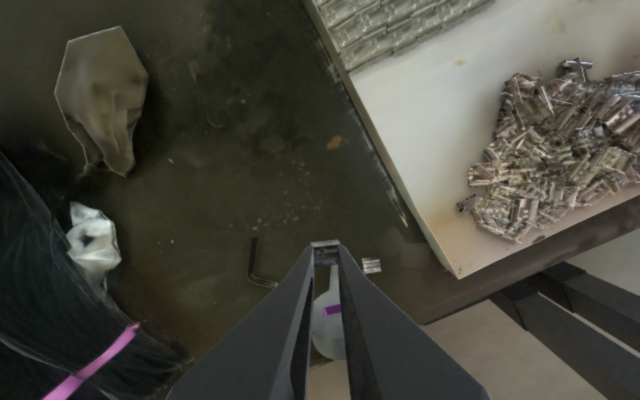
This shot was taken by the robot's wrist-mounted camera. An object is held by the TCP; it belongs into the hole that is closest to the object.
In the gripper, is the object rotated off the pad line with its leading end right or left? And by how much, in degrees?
0 degrees
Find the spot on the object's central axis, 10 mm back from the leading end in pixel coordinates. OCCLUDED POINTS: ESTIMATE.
[325, 247]
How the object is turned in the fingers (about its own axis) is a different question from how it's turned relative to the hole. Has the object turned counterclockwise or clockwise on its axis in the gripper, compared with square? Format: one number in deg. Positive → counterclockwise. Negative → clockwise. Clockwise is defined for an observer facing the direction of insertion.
11
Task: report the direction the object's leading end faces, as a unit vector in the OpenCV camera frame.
[0.04, 0.98, 0.22]
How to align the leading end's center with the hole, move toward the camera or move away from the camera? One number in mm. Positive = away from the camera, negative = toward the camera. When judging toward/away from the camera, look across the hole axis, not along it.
0.4
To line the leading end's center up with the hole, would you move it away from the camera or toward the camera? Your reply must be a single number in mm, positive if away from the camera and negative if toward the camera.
0.4
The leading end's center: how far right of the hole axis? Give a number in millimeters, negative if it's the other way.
-0.2
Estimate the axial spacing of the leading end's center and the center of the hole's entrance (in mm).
28.1 mm
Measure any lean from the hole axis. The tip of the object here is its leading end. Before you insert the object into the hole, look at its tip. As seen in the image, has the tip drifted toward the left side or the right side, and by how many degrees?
The left side, 14 degrees
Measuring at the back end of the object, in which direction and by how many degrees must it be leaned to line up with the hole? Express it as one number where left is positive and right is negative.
+14°
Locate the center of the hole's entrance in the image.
[339, 308]
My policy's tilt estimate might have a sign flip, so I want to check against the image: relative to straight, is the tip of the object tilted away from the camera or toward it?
The tip is tilted away from the camera.
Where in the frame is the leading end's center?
[325, 264]
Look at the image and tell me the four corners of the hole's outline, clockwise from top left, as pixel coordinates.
[324, 307], [353, 301], [355, 308], [324, 315]
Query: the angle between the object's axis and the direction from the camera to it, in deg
60 degrees
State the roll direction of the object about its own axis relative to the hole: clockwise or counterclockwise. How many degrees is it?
counterclockwise, 12 degrees
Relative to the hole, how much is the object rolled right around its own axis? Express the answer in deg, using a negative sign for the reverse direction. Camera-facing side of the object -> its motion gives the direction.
12
